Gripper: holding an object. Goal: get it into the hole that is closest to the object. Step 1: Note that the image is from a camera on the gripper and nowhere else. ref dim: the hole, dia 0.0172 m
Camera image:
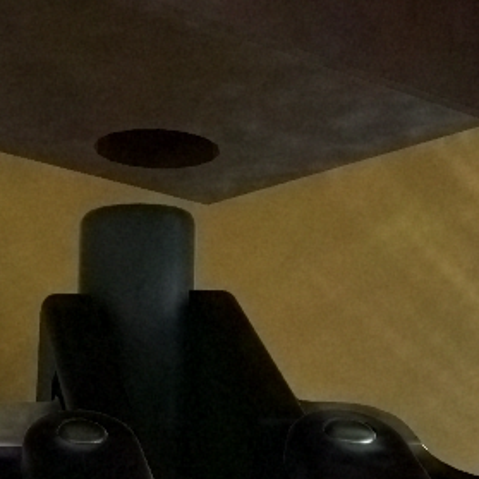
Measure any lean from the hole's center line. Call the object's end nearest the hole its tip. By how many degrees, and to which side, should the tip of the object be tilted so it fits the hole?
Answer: 4° to the right
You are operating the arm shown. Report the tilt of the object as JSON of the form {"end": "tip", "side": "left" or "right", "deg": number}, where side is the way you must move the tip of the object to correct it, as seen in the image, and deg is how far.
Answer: {"end": "tip", "side": "right", "deg": 4}
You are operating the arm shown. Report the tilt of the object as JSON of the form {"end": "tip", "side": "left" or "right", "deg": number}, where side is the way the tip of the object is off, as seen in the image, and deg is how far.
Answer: {"end": "tip", "side": "left", "deg": 4}
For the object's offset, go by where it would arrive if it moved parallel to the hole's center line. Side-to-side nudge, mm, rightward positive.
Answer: 1.9 mm
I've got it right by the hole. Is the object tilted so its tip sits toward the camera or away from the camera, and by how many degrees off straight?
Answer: Tip toward the camera, 4°
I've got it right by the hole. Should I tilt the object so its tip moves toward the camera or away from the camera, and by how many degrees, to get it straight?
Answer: Tip away from the camera, 4°
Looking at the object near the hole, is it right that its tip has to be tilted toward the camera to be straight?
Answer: No
